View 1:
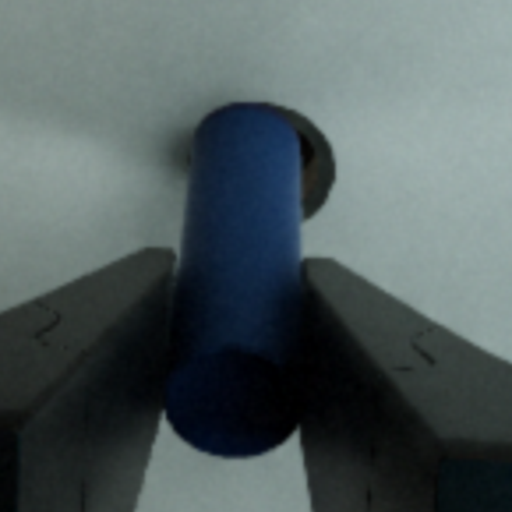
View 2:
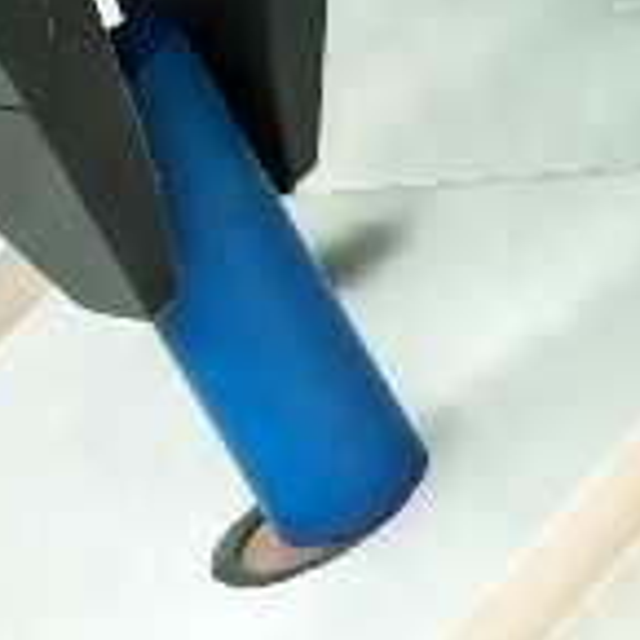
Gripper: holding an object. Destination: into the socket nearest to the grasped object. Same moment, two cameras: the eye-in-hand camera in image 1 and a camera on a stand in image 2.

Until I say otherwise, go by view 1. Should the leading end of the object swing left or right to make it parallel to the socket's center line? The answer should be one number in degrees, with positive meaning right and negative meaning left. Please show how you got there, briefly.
Leading end at (245, 147)
30 mm back along its center line: (238, 287)
If it were straight, that would be at (238, 286)
The difference has a component of 0.3 px right
At about 7.95 px/mm, that's 0.3 / 7.95 = 0.0 mm
Its tail end leans asin(0.0 / 30) = 0° that way
Answer: 0

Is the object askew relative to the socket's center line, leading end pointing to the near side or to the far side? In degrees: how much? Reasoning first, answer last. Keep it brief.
Leading end at (245, 147)
30 mm back along its center line: (238, 287)
If it were straight, that would be at (238, 286)
The difference has a component of 0.7 px to the far side
At about 6.67 px/mm, that's 0.7 / 6.67 = 0.1 mm
Its tail end leans asin(0.1 / 30) = 0° that way
Answer: 0 deg

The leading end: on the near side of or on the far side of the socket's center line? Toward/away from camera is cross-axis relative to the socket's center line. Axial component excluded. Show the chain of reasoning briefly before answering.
View 1: leading end at (245, 147), socket at (260, 168)
View 2: leading end at (355, 499), socket at (317, 515)
Let g be the gap along the axis, d the offset away from view 1's camera, and s the offset to the right in view 1
s ≈ -2.4 mm
In view 1 it looks -2.8 mm out along the axis: 0.57 g + 0.82 d + 0.01 s = -2.8
In view 2 it looks -0.5 mm out along the axis: 0.92 g + 0.33 d - 0.2 s = -0.5
Solving: g = 0.2 mm, d = -3.5 mm
Answer: near side
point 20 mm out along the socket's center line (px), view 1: (257, 257)
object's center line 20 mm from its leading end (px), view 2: (253, 324)
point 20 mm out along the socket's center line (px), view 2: (214, 342)
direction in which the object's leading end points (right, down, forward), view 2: [0.48, 0.79, 0.38]
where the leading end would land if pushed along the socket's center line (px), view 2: (357, 500)
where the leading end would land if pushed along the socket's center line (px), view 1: (245, 146)
